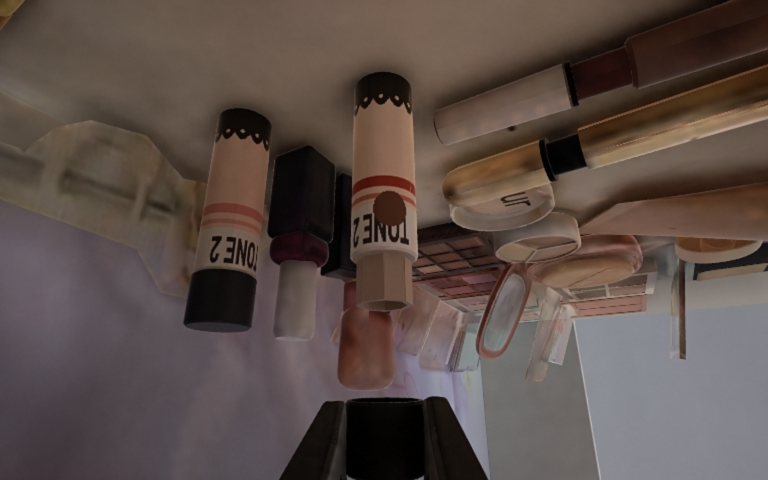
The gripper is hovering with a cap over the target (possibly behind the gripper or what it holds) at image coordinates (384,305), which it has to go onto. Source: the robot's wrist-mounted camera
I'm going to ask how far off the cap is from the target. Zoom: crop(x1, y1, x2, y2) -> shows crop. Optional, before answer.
crop(260, 220, 520, 480)
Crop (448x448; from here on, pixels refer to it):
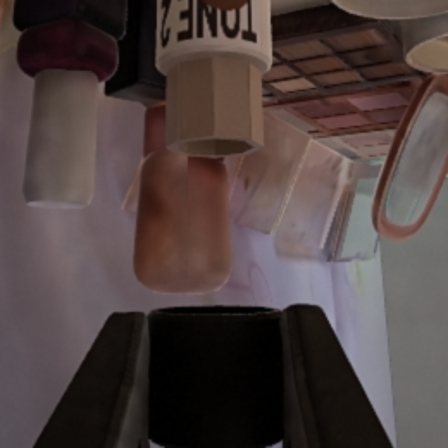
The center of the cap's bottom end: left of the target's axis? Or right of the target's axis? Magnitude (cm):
0.00 cm
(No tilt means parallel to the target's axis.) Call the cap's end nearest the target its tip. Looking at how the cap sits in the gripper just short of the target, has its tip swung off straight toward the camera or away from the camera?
Its tip has swung 5° toward the camera.
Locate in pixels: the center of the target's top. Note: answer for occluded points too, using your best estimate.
(214,147)
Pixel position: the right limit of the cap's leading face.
(285,309)
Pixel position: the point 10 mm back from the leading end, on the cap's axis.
(216,386)
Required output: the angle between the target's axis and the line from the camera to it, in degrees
78
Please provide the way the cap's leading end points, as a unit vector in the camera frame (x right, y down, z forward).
[-0.01, -0.96, 0.29]
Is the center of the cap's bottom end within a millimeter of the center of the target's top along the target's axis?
No
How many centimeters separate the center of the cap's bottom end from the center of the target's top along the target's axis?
2.37 cm
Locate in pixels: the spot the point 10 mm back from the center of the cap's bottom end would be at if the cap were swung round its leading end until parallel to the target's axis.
(216,387)
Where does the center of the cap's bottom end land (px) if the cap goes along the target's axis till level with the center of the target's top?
(214,145)
